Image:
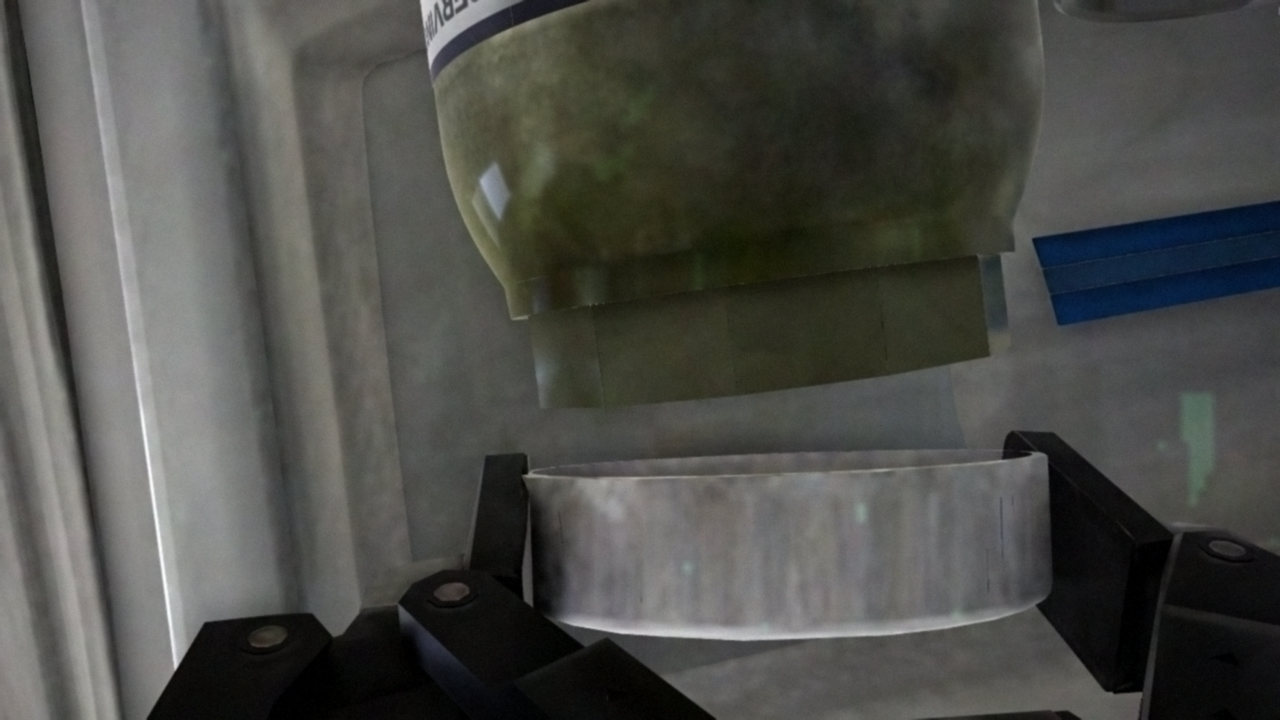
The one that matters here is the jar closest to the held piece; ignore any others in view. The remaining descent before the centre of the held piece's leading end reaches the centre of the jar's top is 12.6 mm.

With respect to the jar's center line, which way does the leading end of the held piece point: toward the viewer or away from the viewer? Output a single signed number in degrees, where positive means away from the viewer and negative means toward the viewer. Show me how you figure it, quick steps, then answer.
Leading end at (774, 460)
10 mm back along its center line: (778, 528)
If it were straight, that would be at (783, 527)
The difference has a component of 1.7 px toward the viewer
At about 1.46 px/mm, that's 1.7 / 1.46 = 1.2 mm
Its rear end leans asin(1.2 / 10) = 7° that way, so its leading end points away from the viewer
So: +7
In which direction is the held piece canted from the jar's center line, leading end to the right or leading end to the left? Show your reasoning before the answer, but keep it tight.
Leading end at (774, 460)
10 mm back along its center line: (778, 528)
If it were straight, that would be at (783, 527)
The difference has a component of 5.2 px to the left
At about 6.82 px/mm, that's 5.2 / 6.82 = 0.8 mm
Its rear end leans asin(0.8 / 10) = 5° that way, so its leading end points to the right
So: Right
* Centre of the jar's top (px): (767, 375)
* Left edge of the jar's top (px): (542, 403)
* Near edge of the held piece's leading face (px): (778, 472)
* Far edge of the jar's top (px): (765, 362)
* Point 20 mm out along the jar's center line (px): (783, 509)
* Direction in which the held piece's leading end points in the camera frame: [-0.04, -1.00, 0.06]
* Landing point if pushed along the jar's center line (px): (764, 376)
